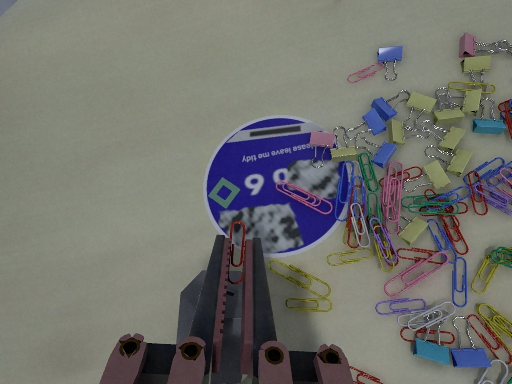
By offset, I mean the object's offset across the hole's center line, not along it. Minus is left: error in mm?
4.6 mm

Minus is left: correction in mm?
-4.6 mm

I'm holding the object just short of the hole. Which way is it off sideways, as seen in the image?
Right.

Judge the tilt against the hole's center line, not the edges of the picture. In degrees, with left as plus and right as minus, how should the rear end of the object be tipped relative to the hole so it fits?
-3°

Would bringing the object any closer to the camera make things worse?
Yes

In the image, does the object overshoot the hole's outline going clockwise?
No.

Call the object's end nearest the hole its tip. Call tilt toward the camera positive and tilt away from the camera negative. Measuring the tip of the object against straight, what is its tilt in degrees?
+10°
